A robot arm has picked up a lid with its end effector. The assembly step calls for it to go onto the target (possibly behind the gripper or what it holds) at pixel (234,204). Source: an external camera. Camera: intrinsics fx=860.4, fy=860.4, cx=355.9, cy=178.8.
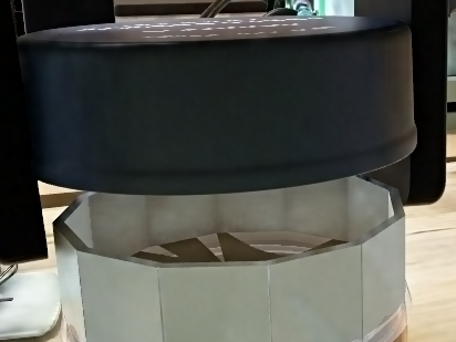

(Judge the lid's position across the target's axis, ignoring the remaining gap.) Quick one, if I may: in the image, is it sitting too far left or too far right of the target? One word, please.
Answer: left
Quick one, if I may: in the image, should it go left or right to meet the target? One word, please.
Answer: right
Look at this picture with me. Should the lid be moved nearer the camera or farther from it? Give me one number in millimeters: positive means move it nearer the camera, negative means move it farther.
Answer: +4.6 mm
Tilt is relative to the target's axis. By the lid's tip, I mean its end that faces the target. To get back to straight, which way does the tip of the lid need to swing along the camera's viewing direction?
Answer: Away from the camera
